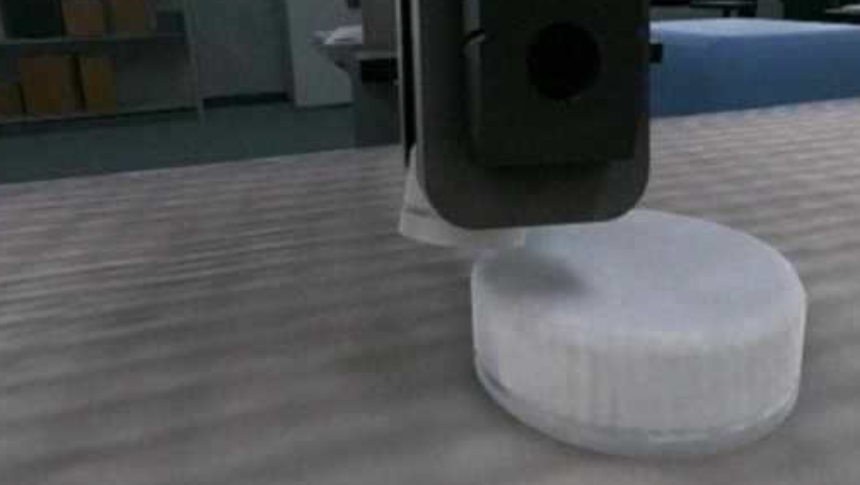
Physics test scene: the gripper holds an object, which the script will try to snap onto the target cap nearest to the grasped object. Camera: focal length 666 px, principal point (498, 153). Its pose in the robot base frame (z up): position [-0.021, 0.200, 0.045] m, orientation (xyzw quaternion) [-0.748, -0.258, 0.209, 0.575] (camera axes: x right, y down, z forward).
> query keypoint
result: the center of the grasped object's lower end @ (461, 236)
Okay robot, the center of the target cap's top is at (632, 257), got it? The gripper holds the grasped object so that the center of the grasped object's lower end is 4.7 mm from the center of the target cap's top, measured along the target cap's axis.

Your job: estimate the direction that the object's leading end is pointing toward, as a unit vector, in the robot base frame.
[0.04, -0.24, -0.97]
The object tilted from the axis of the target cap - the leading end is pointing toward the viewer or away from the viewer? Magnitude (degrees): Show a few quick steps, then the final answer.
If it were straight, the object would be seen about 68° from end-on
It's seen about 81° from end-on
Its rear end leans 81 - 68 = 13° away from the viewer, so its leading end points toward the viewer
Answer: Toward, 13°
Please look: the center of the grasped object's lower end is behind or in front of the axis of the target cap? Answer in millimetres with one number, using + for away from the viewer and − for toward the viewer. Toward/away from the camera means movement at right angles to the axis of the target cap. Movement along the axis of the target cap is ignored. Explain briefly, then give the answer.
Leading end at (461, 236), target cap at (632, 257)
Gap along the axis ≈ 4.7 mm
Pushed straight on, it lands at (462, 275)
Its miss has a component of 20.9 px toward the viewer
Scale that way ≈ 3.57 px/mm
Offset = 20.9 / 3.57 = 5.9 mm
Answer: -5.9
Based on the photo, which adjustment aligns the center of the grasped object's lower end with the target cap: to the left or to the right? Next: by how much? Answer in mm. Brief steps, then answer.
Leading end at (461, 236), target cap at (632, 257)
Gap along the axis ≈ 4.7 mm
Pushed straight on, it lands at (462, 275)
Its miss has a component of 169.1 px to the left
Scale that way ≈ 8.65 px/mm
Offset = 169.1 / 8.65 = 19.5 mm
Answer: Right, 19.5 mm
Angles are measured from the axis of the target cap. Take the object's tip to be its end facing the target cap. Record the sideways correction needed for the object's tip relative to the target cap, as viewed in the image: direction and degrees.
Right, 6°
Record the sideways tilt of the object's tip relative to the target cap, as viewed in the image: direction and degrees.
Left, 6°
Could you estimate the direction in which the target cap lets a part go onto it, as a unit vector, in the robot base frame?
[0.00, 0.00, -1.00]
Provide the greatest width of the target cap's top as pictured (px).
326 px
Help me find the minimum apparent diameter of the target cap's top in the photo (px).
130 px
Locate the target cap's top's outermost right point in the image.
(793, 259)
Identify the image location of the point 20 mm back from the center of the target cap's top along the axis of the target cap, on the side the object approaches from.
(638, 90)
